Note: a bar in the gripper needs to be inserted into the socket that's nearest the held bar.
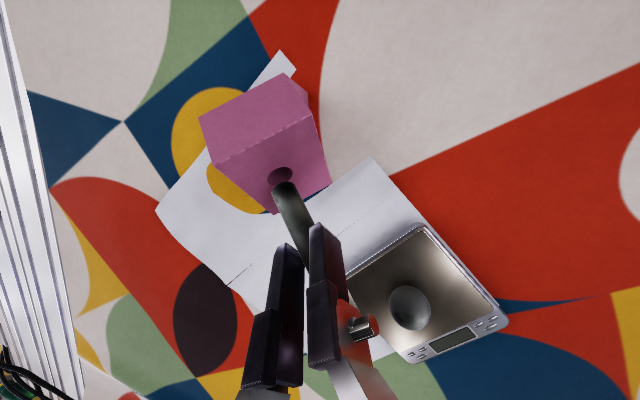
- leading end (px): [280, 184]
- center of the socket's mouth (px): [280, 176]
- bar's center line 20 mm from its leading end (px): [294, 212]
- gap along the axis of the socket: 3.2 mm
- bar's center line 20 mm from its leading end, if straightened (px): [293, 210]
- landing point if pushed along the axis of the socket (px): [278, 180]
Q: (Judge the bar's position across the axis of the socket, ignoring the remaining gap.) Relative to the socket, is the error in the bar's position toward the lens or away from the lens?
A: Away from the lens
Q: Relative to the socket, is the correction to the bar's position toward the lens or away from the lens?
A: Toward the lens
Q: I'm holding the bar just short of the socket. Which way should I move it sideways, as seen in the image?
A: Right.
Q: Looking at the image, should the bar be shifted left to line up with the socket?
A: No
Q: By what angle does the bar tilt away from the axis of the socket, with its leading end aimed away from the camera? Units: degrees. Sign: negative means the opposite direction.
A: -12
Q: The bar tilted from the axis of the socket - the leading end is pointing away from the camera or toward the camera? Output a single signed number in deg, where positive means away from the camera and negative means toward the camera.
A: -12
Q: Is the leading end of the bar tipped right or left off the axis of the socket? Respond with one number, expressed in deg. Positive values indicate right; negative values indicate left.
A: 0
